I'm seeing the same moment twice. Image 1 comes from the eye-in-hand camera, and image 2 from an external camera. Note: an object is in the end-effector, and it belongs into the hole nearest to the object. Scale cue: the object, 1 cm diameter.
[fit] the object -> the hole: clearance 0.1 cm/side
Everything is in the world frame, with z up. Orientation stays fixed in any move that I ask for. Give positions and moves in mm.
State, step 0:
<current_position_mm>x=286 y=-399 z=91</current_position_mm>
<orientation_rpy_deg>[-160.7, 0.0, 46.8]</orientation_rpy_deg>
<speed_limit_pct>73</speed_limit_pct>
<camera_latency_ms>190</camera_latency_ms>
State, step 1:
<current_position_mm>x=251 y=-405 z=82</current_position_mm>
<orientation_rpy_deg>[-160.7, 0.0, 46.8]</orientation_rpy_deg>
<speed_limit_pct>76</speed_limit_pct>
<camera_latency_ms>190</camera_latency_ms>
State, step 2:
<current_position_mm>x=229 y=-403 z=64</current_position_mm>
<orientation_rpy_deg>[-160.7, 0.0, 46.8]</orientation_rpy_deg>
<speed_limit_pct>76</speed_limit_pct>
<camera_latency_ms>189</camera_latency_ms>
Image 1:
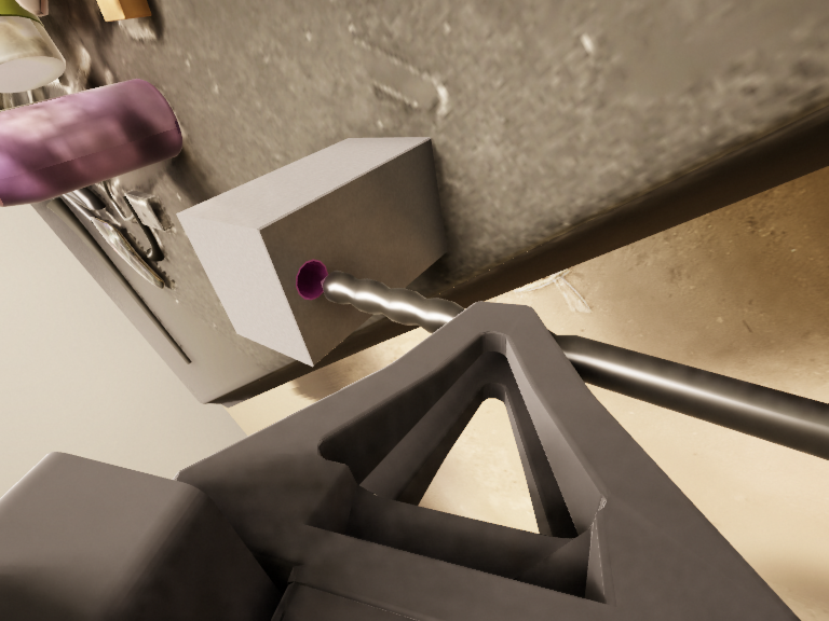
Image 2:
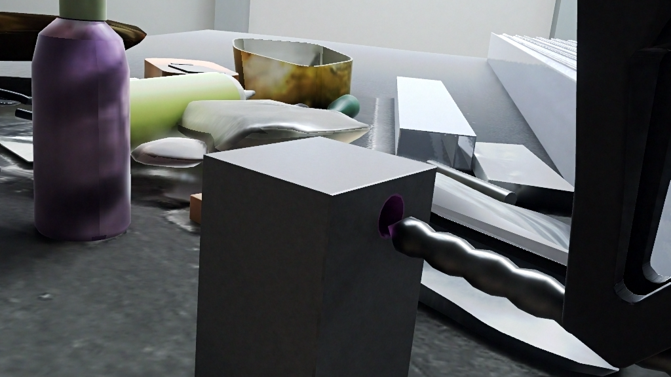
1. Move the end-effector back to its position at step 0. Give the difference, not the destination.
x=57 y=4 z=27
